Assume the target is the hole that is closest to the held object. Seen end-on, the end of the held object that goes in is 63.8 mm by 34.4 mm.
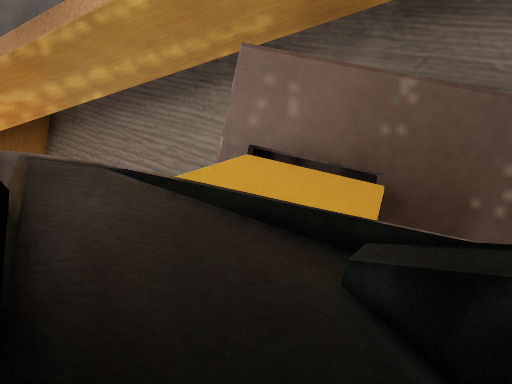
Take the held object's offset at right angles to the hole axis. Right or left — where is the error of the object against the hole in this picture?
Left
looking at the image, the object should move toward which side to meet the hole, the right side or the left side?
the right side
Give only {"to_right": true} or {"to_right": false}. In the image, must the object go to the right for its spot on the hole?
{"to_right": true}
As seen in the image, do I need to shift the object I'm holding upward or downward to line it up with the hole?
upward
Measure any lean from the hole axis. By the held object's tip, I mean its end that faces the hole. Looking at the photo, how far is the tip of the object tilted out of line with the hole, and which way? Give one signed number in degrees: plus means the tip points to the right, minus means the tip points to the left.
11.9°
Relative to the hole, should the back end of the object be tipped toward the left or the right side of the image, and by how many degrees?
Toward the right side, 11.9 degrees
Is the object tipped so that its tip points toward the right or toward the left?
Its tip points toward the right.
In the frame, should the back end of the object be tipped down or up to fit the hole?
up
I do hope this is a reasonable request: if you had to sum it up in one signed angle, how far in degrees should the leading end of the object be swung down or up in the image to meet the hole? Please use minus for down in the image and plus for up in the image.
-7.0°
